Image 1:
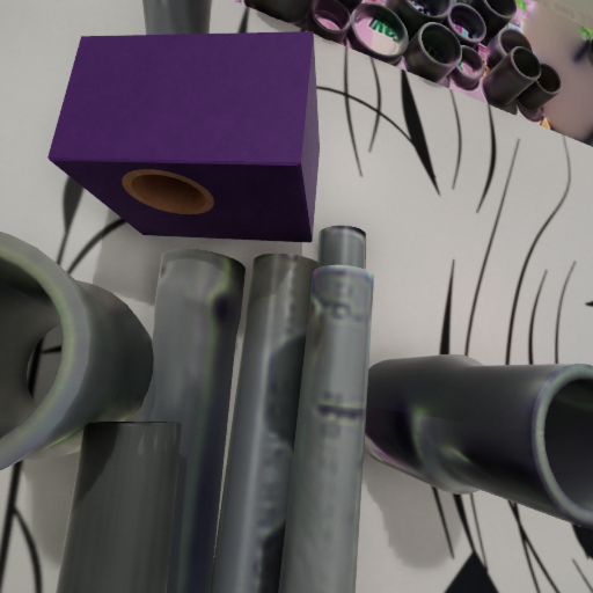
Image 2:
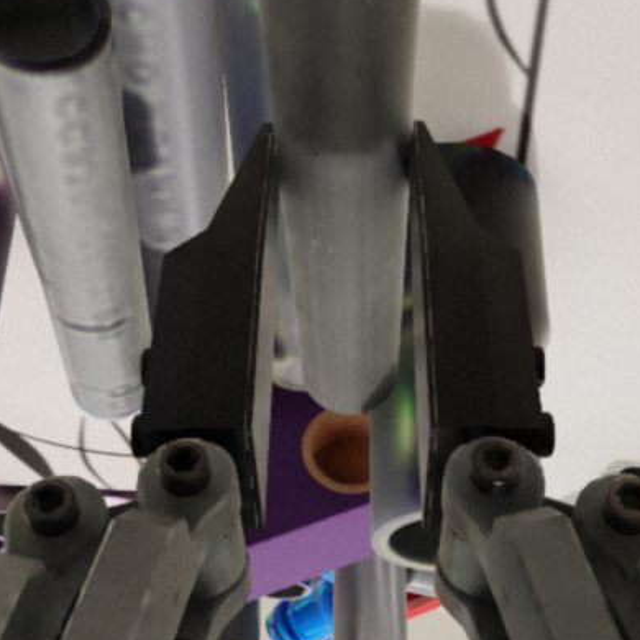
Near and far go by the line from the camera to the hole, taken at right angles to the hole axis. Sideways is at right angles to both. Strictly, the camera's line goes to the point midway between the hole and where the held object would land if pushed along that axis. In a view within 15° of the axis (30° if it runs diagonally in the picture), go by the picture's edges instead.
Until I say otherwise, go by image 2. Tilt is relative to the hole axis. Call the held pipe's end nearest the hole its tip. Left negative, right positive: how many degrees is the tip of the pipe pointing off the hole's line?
3°
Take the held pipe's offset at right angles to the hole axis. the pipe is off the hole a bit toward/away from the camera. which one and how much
toward, 12 mm
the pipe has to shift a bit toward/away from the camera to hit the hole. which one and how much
away, 12 mm
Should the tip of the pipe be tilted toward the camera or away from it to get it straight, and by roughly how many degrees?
Toward the camera, 6°
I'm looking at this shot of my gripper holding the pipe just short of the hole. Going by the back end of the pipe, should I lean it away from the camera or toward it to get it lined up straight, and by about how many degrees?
Away from the camera, 6°
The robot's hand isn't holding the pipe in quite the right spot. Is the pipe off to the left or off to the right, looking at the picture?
It's off to the left.
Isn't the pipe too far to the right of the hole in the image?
No
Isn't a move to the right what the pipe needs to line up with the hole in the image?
Yes
